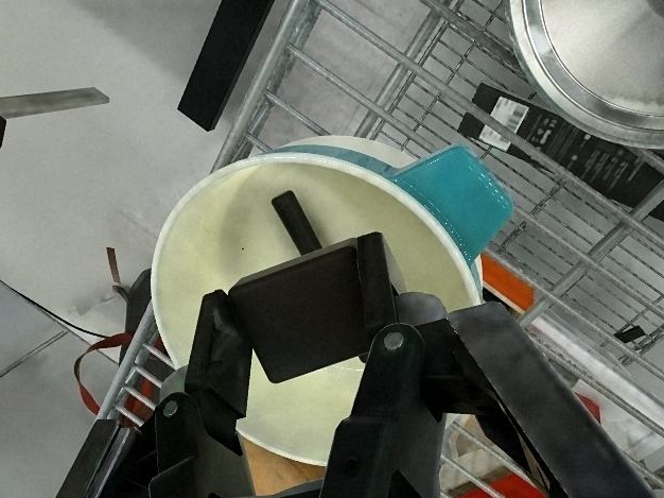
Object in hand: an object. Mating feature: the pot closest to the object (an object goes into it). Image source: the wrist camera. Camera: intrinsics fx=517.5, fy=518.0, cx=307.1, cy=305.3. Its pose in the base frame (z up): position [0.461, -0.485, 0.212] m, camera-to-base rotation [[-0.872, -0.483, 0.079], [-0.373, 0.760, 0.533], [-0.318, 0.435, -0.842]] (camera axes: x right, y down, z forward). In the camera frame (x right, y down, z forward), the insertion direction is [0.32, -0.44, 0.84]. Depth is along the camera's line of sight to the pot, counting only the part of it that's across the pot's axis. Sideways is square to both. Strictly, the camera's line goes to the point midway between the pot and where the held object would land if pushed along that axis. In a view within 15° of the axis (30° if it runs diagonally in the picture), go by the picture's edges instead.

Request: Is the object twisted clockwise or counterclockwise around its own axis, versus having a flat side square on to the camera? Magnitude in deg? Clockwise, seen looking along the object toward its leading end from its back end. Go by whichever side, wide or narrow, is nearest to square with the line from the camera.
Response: clockwise, 33°
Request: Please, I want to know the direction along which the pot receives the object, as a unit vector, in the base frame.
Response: [0.00, 0.00, -1.00]
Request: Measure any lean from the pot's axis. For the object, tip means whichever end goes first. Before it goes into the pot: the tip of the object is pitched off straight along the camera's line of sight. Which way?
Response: Away from the lens
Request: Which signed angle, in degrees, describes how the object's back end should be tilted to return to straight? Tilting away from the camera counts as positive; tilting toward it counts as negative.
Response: +5°
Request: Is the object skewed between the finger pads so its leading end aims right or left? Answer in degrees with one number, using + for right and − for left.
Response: +3
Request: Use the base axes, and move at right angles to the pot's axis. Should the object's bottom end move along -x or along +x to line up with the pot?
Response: +x
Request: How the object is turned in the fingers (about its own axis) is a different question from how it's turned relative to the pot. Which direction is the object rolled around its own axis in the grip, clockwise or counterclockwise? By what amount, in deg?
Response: counterclockwise, 1°
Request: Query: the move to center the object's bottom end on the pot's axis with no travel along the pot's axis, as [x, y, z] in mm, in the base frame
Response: [1.5, 17.4, 0.0]
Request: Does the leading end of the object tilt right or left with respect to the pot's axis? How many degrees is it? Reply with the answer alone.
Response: 0°
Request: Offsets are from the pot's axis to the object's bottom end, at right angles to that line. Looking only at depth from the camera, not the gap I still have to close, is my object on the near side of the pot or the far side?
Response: It's on the near side.
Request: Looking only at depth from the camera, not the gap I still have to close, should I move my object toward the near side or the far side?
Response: Toward the far side.
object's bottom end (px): (319, 302)
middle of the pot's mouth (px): (300, 332)
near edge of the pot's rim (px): (394, 196)
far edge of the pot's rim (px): (234, 427)
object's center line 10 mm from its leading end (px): (311, 314)
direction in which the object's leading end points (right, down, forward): [0.27, -0.37, 0.89]
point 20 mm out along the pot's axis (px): (280, 361)
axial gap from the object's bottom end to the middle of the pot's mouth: 4.5 mm
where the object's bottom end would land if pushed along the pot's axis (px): (323, 297)
